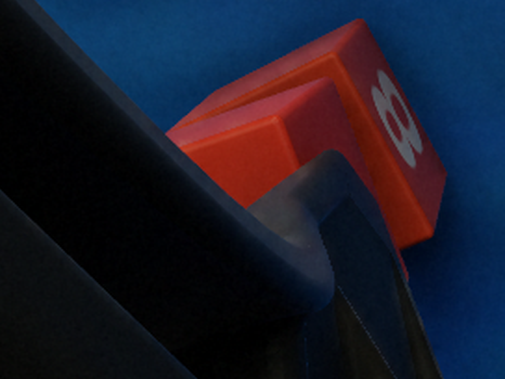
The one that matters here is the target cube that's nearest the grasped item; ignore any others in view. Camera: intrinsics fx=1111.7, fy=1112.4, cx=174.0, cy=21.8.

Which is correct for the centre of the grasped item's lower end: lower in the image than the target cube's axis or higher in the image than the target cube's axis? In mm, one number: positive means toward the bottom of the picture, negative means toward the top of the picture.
1.8
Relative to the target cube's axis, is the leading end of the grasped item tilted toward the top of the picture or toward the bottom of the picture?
Down
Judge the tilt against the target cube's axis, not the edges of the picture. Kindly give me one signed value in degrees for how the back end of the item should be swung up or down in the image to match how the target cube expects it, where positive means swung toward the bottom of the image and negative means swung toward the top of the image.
+4°
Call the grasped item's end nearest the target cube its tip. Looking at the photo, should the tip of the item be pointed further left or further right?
It should be pointed further left.
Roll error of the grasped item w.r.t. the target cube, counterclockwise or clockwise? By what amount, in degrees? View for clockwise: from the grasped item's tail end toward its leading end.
Clockwise, 6 deg
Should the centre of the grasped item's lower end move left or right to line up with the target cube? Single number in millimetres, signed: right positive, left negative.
1.8
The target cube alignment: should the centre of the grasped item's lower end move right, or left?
Right
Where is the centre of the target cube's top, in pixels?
(292, 186)
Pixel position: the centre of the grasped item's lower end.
(273, 207)
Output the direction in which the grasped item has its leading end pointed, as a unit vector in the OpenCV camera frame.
[0.34, -0.10, 0.94]
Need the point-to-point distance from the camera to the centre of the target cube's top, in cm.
16.2 cm
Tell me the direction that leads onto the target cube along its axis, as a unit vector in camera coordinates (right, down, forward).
[0.29, -0.17, 0.94]
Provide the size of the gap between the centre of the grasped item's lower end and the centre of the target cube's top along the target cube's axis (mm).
4.6 mm
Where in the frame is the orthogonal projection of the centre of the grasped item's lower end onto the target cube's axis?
(286, 196)
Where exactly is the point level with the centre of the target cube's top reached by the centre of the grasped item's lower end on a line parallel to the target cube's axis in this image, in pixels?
(280, 197)
